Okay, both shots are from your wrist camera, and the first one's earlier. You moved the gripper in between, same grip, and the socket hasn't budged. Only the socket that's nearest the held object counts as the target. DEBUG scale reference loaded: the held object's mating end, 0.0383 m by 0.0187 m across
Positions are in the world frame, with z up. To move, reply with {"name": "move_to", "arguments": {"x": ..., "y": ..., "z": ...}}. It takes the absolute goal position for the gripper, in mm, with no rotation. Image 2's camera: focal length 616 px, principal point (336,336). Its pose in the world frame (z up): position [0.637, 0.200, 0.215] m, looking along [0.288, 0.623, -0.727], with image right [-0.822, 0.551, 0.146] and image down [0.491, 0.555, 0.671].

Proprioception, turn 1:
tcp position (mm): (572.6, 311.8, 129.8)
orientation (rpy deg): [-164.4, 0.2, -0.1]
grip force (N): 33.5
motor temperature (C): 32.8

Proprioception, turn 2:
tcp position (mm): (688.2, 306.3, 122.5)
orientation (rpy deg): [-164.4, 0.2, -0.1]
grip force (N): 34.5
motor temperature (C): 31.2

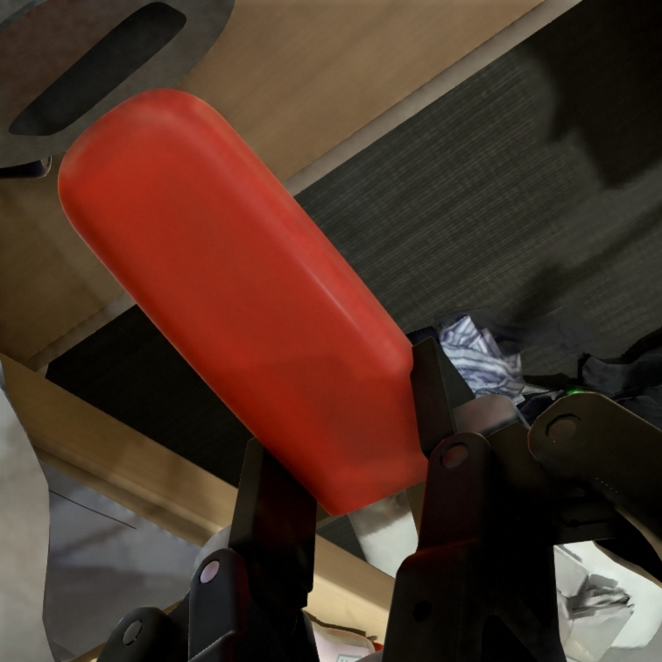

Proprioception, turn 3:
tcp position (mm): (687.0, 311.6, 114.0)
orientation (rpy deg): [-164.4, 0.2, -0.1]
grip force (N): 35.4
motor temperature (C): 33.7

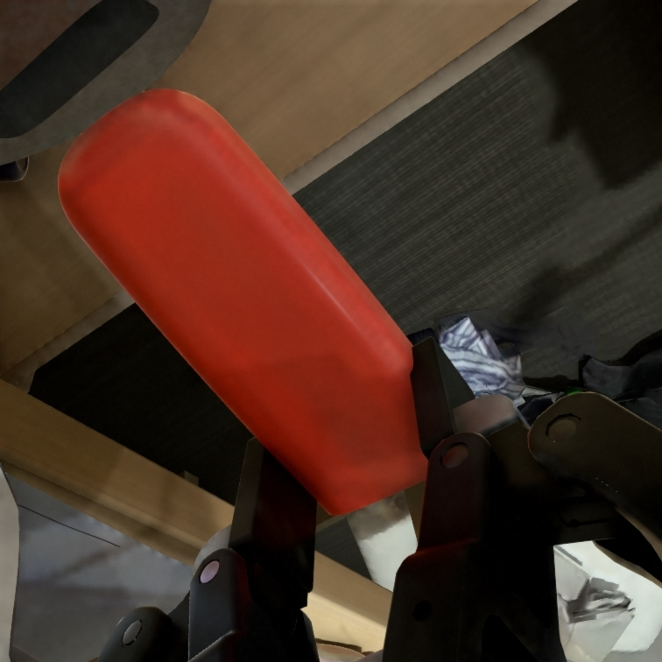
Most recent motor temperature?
33.7 C

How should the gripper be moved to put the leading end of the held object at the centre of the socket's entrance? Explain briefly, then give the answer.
Now at (687.0, 311.6, 114.0)
Move by (-1.6, -9.6, 0.9)
x: 687.0 - 1.6 = 685.4
y: 311.6 - 9.6 = 302.0
z: 114.0 + 0.9 = 114.9
Final answer: {"name": "move_to", "arguments": {"x": 685.4, "y": 302.0, "z": 114.9}}

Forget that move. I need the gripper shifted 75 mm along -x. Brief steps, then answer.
Now at (687.0, 311.6, 114.0)
Move by (-75.0, 0.0, 0.0)
x: 687.0 - 75.0 = 612.0
y: 311.6 + 0.0 = 311.6
z: 114.0 + 0.0 = 114.0
Final answer: {"name": "move_to", "arguments": {"x": 612.0, "y": 311.6, "z": 114.0}}
